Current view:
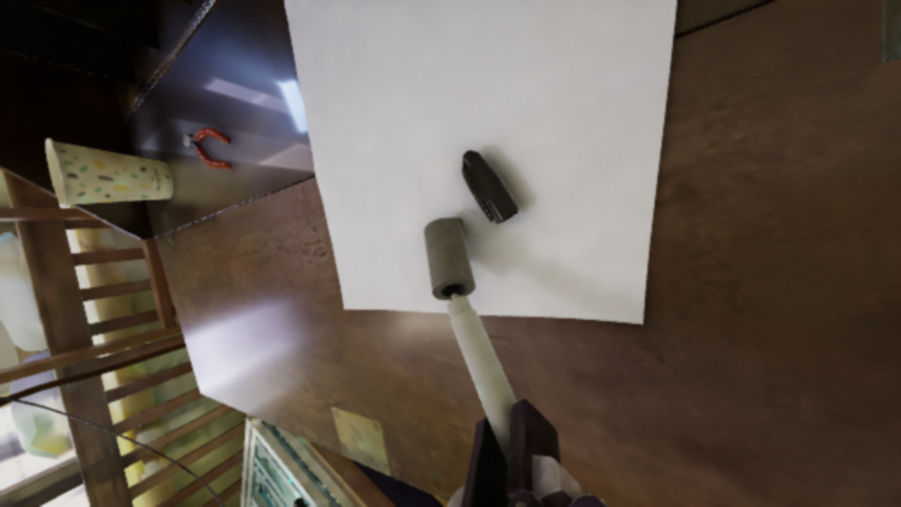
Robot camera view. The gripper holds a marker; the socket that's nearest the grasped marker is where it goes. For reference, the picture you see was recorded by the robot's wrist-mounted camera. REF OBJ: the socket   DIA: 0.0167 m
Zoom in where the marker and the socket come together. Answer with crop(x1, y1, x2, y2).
crop(380, 260, 530, 410)
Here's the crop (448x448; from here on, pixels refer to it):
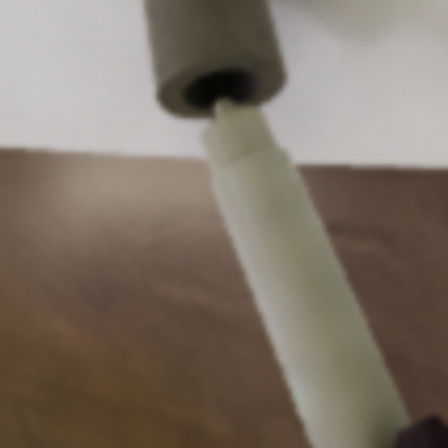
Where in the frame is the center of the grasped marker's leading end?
(221, 99)
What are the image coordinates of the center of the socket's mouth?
(222, 90)
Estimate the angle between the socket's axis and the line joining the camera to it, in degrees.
63°
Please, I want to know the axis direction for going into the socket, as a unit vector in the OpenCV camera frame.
[-0.16, -0.80, 0.57]
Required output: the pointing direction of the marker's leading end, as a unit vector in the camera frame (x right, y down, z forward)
[-0.34, -0.75, 0.57]
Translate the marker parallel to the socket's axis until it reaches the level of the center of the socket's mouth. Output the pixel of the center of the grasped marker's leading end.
(218, 85)
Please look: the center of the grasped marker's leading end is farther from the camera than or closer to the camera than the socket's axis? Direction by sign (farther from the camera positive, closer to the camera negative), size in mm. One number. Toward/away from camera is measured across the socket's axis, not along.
-2
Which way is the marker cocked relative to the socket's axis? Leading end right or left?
Left
